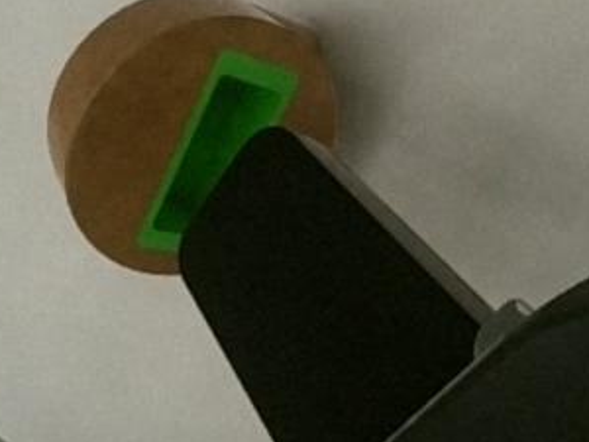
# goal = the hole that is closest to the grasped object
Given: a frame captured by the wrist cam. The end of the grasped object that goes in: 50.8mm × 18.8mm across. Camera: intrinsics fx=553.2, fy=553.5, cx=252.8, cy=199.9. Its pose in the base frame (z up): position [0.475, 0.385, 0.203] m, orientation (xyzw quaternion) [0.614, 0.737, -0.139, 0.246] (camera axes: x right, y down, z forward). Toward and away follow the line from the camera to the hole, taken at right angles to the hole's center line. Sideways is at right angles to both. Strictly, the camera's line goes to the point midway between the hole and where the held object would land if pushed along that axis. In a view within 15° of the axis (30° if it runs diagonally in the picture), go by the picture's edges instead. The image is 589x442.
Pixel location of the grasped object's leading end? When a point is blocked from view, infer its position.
(236, 190)

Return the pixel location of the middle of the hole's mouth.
(215, 163)

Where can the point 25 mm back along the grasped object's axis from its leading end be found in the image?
(281, 250)

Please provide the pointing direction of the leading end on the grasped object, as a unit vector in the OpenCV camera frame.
[-0.47, -0.61, 0.64]

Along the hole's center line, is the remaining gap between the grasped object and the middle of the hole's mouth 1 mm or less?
no

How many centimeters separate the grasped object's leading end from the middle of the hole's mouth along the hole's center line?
2.15 cm

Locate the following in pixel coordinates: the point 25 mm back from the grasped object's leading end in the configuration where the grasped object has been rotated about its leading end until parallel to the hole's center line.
(279, 244)

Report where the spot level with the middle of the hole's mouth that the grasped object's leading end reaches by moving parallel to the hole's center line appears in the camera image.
(206, 153)

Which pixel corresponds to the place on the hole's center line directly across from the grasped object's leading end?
(245, 200)

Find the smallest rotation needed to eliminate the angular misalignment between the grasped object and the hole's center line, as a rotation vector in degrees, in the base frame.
[3, -3, 4]

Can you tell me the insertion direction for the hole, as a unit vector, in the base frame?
[-0.33, -0.85, -0.41]

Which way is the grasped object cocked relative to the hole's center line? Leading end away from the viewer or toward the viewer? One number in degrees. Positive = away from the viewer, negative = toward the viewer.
-6

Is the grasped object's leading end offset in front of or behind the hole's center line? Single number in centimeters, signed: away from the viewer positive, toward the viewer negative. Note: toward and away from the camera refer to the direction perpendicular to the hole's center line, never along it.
-0.53

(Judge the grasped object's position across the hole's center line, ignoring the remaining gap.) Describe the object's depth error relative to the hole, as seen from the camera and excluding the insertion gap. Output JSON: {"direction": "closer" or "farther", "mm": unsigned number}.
{"direction": "closer", "mm": 5.3}

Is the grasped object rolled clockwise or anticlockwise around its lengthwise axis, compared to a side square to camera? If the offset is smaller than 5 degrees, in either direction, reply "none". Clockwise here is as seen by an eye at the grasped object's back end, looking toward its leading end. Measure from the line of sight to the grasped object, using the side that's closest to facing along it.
anticlockwise

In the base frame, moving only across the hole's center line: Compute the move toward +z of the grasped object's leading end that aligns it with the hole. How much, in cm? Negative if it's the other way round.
-0.43

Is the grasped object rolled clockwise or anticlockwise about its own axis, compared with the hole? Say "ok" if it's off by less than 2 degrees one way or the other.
clockwise

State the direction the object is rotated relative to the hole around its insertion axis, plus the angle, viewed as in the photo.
clockwise, 8°

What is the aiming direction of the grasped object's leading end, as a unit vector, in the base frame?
[-0.41, -0.84, -0.34]
